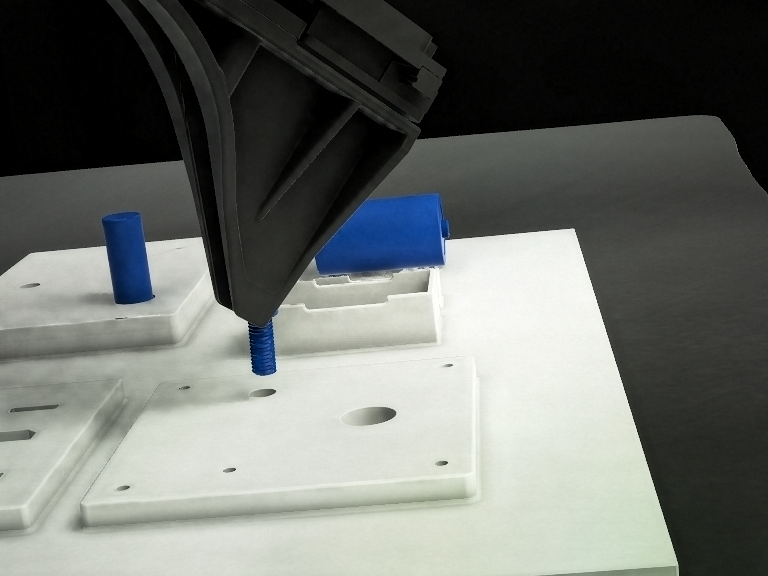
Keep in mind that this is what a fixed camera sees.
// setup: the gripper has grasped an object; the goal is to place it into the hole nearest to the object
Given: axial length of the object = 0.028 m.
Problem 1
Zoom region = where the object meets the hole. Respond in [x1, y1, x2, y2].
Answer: [210, 290, 350, 430]
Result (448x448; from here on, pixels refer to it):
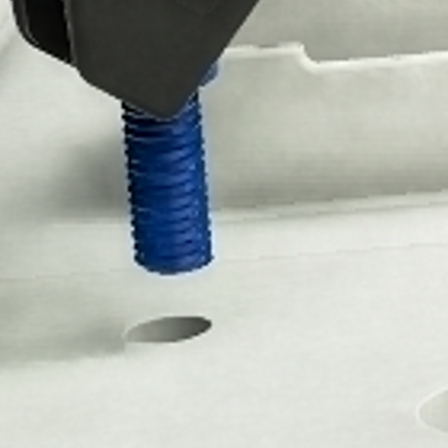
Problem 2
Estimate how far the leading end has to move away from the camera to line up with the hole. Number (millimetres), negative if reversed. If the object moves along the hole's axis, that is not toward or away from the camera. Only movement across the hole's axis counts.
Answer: +5.1
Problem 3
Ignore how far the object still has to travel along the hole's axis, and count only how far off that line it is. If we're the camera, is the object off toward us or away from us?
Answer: toward us
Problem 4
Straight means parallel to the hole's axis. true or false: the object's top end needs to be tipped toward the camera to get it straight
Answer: false
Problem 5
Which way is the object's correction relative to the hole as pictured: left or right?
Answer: Left
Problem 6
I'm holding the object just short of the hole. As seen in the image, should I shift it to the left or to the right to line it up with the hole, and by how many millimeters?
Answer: To the left, 1.5 mm
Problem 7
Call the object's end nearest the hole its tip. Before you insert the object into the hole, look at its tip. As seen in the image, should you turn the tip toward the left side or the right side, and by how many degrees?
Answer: The right side, 2 degrees
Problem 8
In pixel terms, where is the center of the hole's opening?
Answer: [167, 328]
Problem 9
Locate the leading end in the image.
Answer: [173, 259]
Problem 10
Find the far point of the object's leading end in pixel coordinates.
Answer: [171, 244]
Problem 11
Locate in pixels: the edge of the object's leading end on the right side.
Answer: [213, 256]
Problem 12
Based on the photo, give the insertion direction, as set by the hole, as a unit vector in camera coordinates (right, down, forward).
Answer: [0.11, 0.96, 0.24]
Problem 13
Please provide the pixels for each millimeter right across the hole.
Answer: 9.7
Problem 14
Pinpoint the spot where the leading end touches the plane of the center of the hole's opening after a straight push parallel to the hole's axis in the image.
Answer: [184, 341]
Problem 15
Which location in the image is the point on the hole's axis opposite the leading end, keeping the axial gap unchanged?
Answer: [157, 247]
